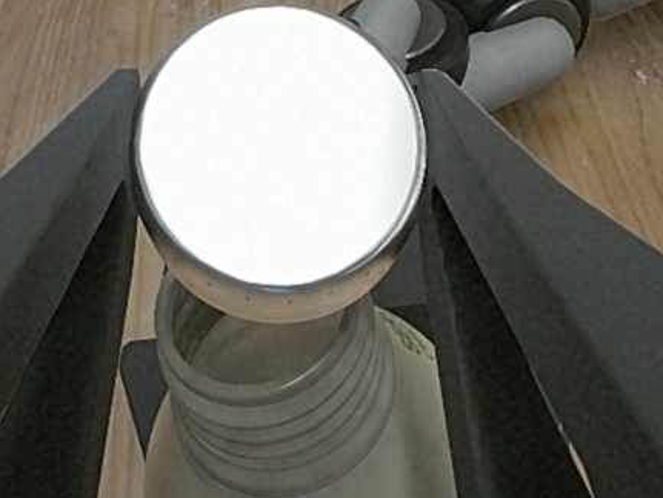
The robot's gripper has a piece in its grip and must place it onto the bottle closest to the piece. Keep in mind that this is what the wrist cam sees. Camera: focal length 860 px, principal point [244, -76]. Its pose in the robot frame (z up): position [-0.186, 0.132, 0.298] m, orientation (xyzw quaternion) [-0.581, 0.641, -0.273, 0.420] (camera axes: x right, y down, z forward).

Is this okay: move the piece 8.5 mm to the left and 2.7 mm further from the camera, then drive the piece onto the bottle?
Not yet. Tilt the piece's top 4° to the left and 29° further from the camera, pivoting on its leading end. Then make that move, and push it straight on.

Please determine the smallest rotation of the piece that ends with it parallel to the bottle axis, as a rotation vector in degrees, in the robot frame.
[-11, 27, 0]

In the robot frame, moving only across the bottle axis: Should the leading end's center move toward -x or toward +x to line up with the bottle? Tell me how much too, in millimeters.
0.4 mm +x

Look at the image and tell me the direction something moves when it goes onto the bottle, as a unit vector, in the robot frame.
[0.00, 0.00, -1.00]
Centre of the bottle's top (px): [254, 292]
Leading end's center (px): [277, 173]
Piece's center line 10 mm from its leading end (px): [277, 151]
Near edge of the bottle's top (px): [282, 390]
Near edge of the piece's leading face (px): [320, 317]
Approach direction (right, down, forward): [0.22, 0.84, 0.50]
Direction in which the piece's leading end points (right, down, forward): [0.03, 0.53, 0.85]
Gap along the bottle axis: 25.8 mm
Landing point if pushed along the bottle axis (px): [310, 288]
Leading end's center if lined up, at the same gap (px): [215, 179]
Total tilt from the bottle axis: 29°
